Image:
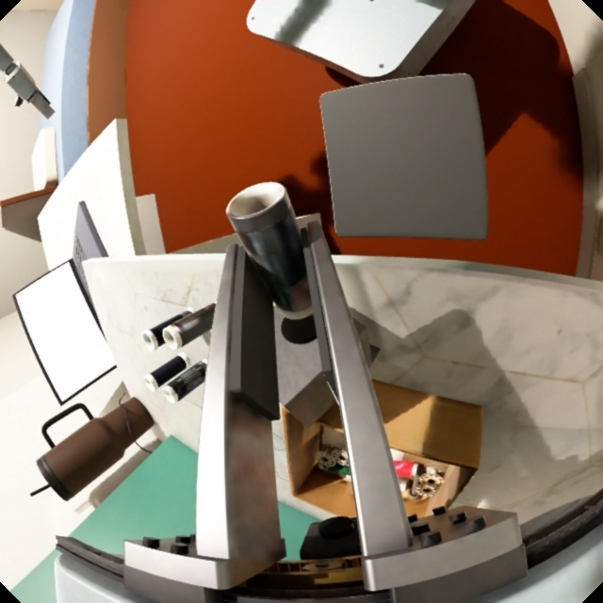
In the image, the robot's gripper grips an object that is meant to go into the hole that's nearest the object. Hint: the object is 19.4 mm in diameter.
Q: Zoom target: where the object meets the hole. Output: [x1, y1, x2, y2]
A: [220, 160, 460, 400]
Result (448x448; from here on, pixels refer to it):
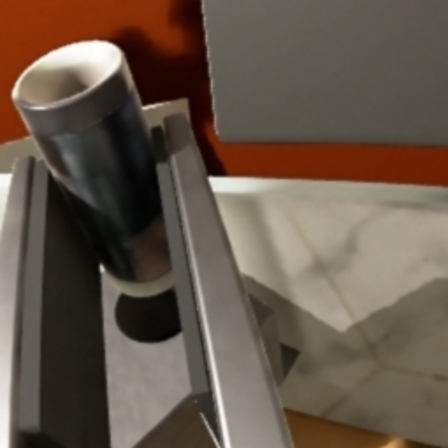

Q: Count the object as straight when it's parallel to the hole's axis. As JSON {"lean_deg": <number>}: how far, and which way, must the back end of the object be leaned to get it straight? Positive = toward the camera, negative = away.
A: {"lean_deg": -2}

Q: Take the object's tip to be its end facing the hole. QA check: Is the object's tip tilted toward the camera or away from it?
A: The tip is tilted 2° away from the camera.

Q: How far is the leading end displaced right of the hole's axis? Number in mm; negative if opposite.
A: 2.8

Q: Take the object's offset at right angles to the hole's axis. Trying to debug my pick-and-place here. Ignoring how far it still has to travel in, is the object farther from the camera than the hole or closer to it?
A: Closer

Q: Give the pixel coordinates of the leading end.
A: (149, 262)

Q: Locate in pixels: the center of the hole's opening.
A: (155, 305)

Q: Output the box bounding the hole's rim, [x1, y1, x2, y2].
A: [114, 271, 198, 343]

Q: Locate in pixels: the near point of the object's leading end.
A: (163, 293)

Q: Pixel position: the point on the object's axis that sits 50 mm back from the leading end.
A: (69, 79)

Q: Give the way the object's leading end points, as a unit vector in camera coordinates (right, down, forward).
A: [0.25, 0.59, 0.77]

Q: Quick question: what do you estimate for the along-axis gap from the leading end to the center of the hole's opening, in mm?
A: 22.7 mm

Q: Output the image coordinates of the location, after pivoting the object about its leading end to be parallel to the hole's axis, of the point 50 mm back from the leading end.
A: (69, 75)

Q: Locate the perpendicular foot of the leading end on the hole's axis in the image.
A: (131, 252)

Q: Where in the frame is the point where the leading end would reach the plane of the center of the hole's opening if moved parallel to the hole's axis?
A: (171, 315)
